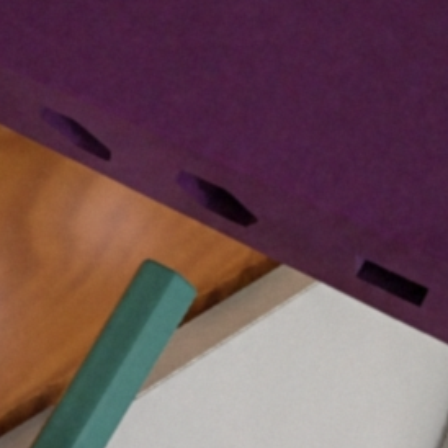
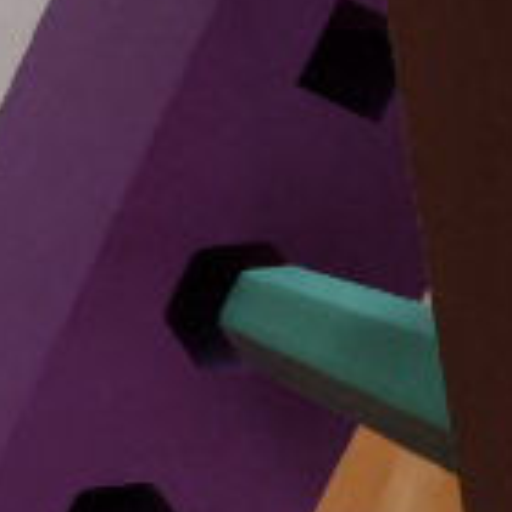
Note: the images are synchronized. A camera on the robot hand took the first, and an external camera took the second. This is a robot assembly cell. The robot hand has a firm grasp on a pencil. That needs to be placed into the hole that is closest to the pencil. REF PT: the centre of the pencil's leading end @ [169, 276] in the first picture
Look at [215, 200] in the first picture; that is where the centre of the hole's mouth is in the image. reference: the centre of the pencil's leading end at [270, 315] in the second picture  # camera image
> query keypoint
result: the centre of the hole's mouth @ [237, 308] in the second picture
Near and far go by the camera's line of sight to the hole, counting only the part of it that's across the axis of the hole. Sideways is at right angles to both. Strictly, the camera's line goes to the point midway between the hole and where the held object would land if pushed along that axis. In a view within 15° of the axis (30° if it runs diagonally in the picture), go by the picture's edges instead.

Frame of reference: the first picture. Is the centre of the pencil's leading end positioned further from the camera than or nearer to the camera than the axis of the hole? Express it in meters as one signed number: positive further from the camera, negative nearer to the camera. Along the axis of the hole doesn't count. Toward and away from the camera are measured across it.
-0.003
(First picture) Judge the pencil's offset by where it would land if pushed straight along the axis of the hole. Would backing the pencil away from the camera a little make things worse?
No
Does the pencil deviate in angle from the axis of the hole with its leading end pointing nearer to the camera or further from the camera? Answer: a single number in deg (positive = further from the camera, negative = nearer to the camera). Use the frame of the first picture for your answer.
8
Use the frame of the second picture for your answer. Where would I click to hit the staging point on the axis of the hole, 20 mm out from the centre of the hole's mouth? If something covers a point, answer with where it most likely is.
[339, 365]
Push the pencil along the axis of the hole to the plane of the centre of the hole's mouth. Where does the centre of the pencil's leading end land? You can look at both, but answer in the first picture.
[217, 194]
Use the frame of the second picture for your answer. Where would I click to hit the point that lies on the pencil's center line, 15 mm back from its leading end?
[338, 342]
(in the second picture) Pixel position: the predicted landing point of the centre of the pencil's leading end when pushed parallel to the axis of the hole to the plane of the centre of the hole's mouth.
[215, 286]
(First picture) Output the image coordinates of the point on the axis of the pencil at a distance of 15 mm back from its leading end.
[109, 376]
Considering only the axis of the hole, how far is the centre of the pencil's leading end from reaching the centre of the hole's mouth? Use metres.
0.012 m
